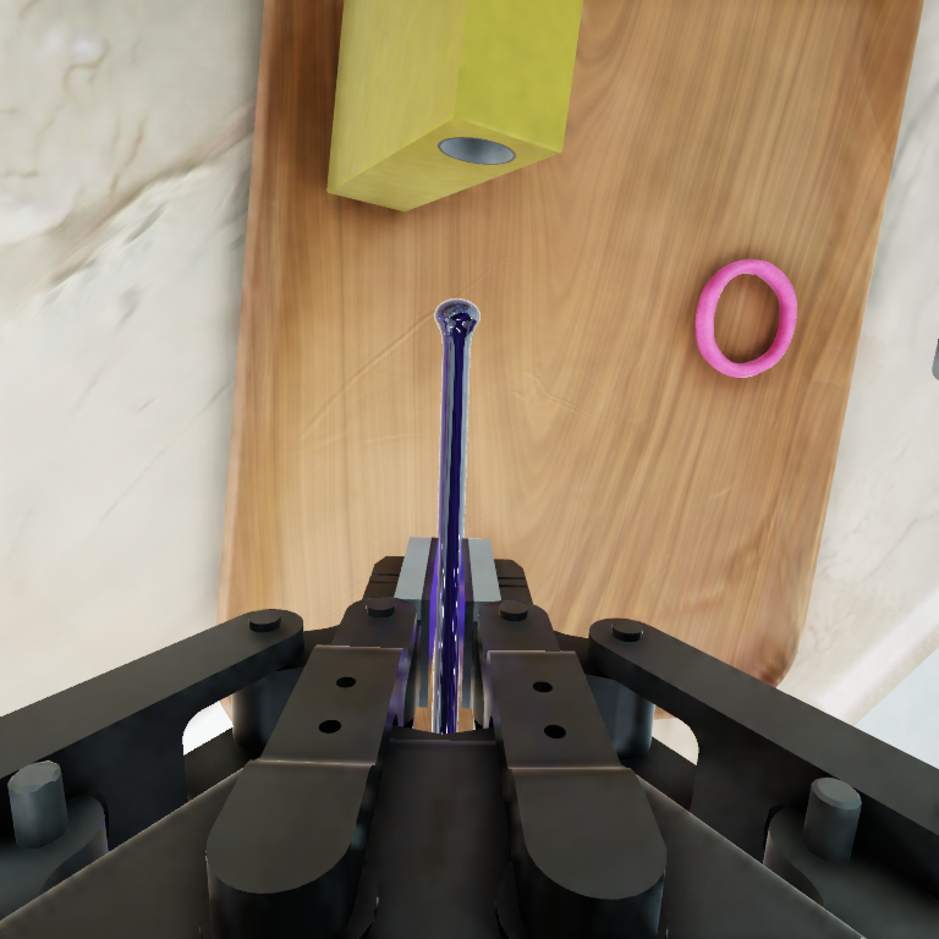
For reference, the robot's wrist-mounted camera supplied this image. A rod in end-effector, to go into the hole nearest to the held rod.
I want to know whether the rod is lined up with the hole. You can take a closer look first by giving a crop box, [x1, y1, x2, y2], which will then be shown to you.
[300, 0, 700, 400]
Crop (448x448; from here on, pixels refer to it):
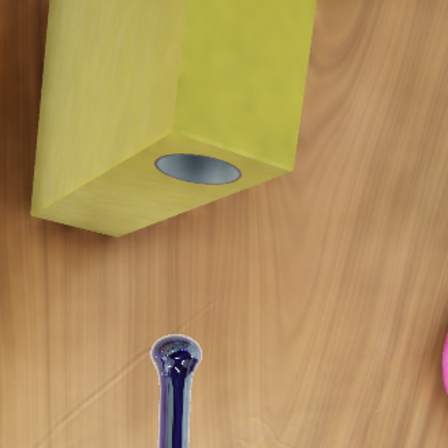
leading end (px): [176, 334]
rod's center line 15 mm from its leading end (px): [174, 411]
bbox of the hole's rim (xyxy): [157, 154, 238, 183]
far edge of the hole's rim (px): [196, 182]
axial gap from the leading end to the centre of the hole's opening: 28 mm
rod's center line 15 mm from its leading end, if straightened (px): [167, 411]
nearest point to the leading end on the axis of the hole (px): [178, 330]
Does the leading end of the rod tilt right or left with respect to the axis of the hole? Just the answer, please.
left
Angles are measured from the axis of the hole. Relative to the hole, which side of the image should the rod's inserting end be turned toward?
Right
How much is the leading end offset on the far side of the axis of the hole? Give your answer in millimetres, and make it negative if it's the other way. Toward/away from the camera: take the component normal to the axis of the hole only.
9
